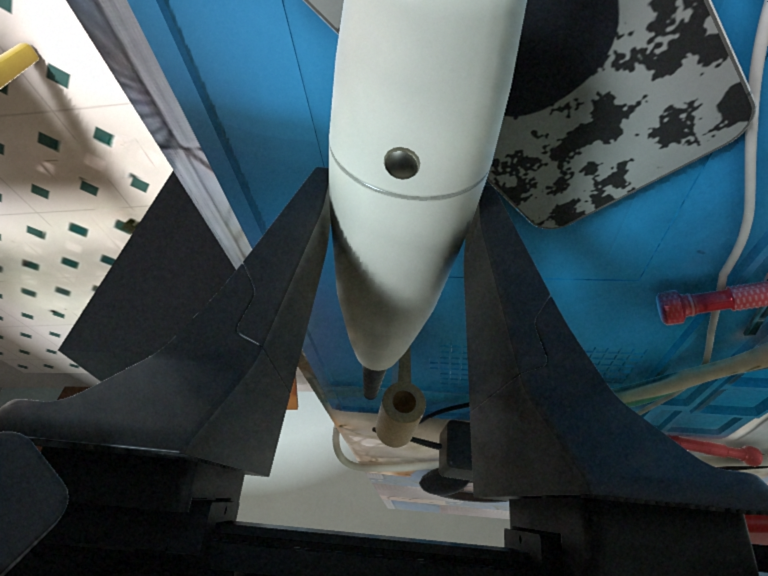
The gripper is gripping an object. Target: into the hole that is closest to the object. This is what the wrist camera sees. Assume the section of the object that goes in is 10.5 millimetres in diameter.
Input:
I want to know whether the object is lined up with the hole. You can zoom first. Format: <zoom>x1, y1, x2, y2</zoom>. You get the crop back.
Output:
<zoom>300, 310, 460, 470</zoom>
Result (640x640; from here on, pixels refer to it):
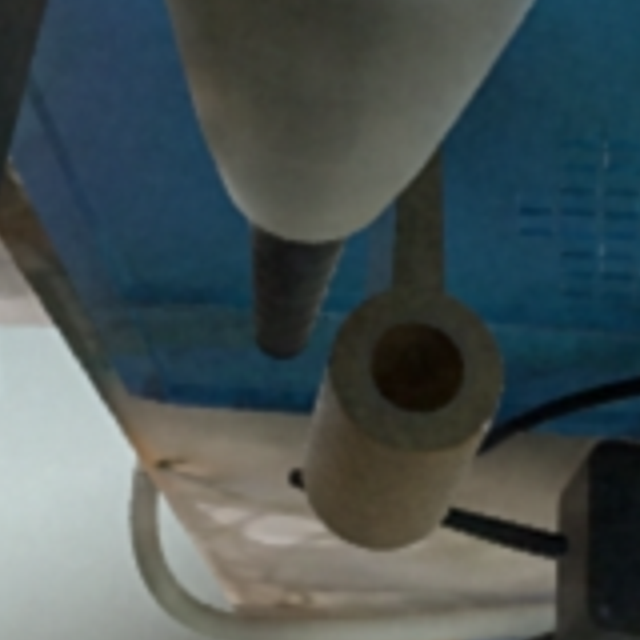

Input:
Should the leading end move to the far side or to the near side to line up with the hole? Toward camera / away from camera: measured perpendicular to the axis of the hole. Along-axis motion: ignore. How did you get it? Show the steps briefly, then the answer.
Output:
Leading end at (281, 334), hole at (417, 367)
Gap along the axis ≈ 8.2 mm
Pushed straight in, it lands at (275, 361)
Its miss has a component of 36.0 px to the near side
Scale that way ≈ 7.92 px/mm
Offset = 36.0 / 7.92 = 4.5 mm
Final answer: Far side

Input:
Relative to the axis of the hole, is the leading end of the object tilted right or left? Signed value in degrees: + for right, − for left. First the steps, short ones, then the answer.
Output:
Leading end at (281, 334)
50 mm back along its center line: (317, 114)
If it were straight, that would be at (324, 116)
The difference has a component of 7.3 px left
At about 10.78 px/mm, that's 7.3 / 10.78 = 0.7 mm
Its back end leans asin(0.7 / 50) = 1° that way, so its leading end points right
Final answer: 1

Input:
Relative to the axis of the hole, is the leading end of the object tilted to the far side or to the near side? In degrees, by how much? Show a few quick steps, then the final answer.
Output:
If it were straight, the object would be seen about 24° from end-on
It's seen about 24° from end-on
Its back end leans 24 - 24 = 0°
Final answer: 0°
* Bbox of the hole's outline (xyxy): [369, 321, 464, 414]
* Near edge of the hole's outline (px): (405, 411)
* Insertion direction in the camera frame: [-0.10, 0.60, 0.80]
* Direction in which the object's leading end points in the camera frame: [-0.09, 0.60, 0.79]
